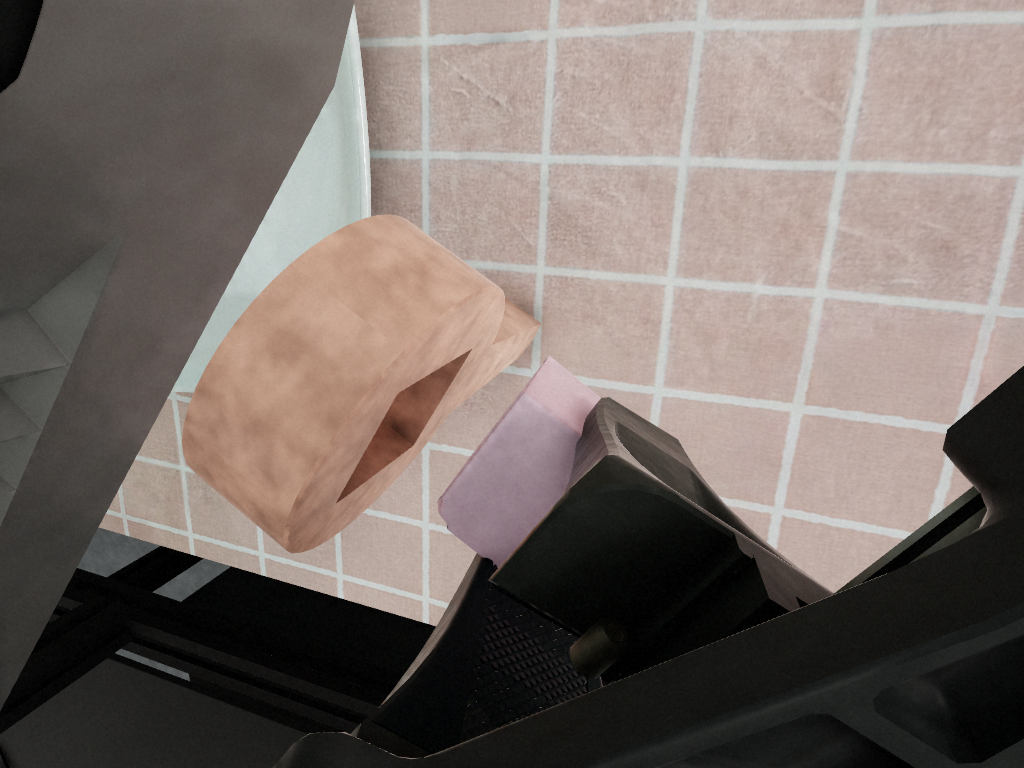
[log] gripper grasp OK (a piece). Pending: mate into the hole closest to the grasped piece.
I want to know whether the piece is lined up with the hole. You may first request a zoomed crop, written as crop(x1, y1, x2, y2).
crop(270, 130, 660, 520)
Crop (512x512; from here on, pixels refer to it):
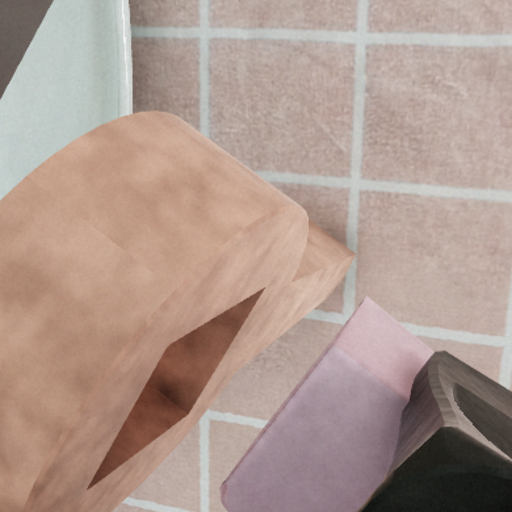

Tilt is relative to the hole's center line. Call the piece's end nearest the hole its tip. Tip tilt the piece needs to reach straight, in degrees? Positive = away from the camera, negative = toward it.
+7°

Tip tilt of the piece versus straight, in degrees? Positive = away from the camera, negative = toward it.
-7°

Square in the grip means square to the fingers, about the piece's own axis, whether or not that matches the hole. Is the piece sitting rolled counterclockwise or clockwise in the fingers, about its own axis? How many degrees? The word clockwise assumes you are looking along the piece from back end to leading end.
Clockwise, 9°

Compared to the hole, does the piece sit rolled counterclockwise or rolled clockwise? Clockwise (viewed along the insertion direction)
Clockwise

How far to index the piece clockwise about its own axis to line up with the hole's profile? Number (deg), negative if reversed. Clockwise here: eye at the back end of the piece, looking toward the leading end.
-10

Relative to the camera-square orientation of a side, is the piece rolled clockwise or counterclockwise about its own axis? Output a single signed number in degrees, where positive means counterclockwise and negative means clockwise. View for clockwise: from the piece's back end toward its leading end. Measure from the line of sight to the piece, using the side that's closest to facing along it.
20

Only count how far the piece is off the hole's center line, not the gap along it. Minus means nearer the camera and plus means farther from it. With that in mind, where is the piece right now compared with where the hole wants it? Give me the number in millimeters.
-16.9 mm

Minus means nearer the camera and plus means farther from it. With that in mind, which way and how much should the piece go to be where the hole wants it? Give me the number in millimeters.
+16.9 mm
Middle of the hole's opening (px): [180, 383]
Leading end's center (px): [292, 391]
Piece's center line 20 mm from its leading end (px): [384, 462]
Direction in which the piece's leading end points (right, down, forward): [-0.79, -0.61, 0.01]
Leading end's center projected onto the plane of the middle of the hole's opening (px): [202, 322]
